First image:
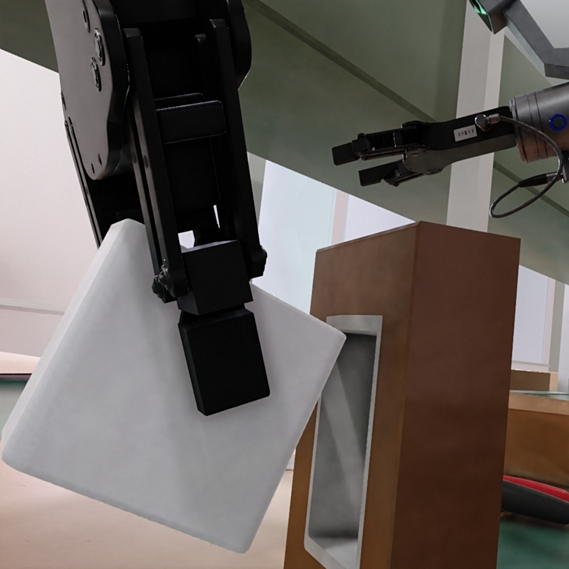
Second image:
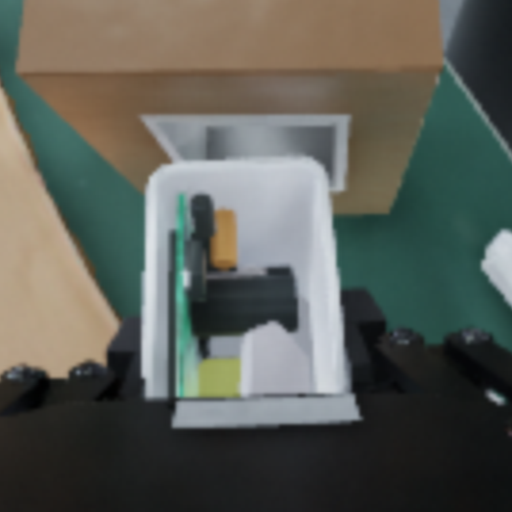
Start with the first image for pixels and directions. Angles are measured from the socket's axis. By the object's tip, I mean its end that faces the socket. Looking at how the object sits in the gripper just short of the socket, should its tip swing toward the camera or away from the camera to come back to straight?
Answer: Its tip should swing 8° toward the camera.

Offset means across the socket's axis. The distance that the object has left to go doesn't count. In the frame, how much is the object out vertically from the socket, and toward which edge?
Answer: 1.0 mm, toward the top edge

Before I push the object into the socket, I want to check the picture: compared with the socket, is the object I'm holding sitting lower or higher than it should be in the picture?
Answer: higher

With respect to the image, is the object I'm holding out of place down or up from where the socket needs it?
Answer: up

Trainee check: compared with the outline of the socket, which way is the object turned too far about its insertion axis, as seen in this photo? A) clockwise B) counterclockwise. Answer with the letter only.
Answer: A

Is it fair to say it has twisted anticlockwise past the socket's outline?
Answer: No

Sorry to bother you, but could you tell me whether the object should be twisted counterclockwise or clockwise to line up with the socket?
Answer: Counterclockwise

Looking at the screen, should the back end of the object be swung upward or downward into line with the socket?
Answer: downward

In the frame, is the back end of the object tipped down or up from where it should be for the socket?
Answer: up

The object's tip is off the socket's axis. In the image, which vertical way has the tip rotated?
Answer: Down

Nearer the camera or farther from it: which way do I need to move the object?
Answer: Nearer the camera.

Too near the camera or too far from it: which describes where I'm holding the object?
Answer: Too far from it.
